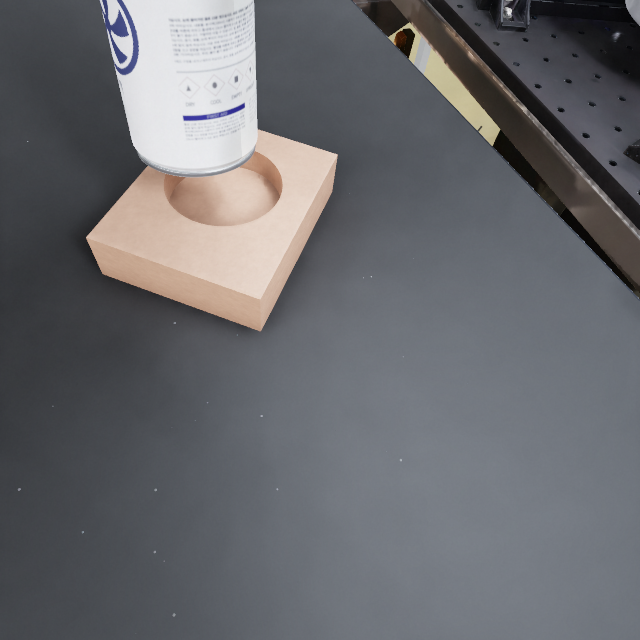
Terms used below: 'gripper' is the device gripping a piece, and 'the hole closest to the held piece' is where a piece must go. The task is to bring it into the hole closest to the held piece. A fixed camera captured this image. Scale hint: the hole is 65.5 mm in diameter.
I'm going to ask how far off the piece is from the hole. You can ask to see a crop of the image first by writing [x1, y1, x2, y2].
[30, 0, 420, 390]
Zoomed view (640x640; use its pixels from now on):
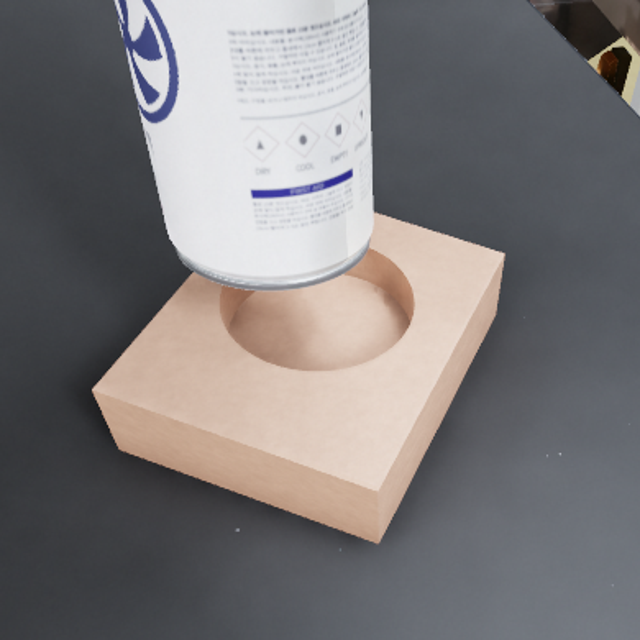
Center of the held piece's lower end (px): (274, 238)
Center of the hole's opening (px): (318, 300)
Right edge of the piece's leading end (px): (370, 235)
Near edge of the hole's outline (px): (328, 371)
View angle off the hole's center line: 48 deg
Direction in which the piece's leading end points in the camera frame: [-0.07, 0.66, 0.75]
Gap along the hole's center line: 29 mm
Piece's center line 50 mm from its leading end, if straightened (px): (251, 74)
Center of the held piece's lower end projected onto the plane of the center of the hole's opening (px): (284, 310)
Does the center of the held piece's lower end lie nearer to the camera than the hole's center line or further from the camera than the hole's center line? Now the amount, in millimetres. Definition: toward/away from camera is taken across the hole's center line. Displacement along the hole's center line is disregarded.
Nearer, 4 mm
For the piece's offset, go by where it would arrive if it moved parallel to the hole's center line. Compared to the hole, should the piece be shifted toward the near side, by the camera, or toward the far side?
Toward the far side, 4 mm.
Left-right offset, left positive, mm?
12 mm
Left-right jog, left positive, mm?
-12 mm
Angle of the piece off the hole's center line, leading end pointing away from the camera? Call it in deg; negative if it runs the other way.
-9
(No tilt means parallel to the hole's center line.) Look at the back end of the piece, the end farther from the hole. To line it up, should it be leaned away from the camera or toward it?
Toward it
